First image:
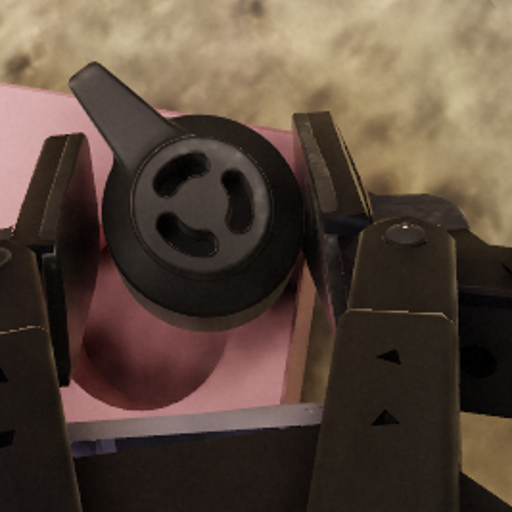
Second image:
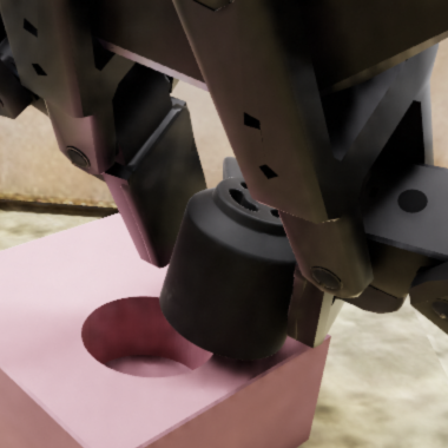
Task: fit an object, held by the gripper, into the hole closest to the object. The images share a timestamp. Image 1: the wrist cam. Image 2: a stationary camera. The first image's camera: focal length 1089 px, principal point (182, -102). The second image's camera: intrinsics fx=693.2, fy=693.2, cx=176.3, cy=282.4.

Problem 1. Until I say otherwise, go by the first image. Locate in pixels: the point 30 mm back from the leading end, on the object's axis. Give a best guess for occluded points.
(205, 201)
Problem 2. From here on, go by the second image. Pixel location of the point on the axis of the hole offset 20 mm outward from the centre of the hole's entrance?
(153, 259)
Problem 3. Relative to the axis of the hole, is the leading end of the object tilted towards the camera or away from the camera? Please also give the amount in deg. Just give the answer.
away, 1 deg
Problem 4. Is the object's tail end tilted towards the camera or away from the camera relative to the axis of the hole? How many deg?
towards, 1 deg
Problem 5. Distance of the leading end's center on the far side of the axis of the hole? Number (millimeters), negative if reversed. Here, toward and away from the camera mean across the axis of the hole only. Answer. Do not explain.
+3
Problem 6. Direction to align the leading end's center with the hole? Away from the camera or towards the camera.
towards
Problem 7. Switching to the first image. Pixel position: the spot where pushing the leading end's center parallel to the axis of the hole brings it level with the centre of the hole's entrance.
(208, 238)
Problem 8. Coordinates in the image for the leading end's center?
(203, 237)
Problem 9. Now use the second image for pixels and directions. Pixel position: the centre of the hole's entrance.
(149, 333)
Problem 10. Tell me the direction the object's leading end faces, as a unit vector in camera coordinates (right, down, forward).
[-0.25, 0.81, 0.53]
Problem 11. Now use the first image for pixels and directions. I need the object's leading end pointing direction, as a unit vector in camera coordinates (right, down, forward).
[0.01, 0.45, 0.89]
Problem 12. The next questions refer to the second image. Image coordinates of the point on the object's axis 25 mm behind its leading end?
(256, 224)
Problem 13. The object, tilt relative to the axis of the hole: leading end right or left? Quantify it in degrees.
left, 11 deg
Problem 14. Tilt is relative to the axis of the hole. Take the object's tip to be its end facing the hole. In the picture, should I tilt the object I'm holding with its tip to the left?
No
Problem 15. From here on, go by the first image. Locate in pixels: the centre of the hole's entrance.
(138, 309)
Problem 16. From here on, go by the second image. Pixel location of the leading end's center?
(222, 315)
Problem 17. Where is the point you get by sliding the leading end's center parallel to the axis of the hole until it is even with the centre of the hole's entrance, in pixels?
(220, 332)
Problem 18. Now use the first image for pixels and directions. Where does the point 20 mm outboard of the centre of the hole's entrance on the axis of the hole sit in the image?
(109, 307)
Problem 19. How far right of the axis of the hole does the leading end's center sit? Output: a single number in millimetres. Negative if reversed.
+12
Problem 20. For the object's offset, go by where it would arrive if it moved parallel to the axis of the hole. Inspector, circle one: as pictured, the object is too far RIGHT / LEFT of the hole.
Right
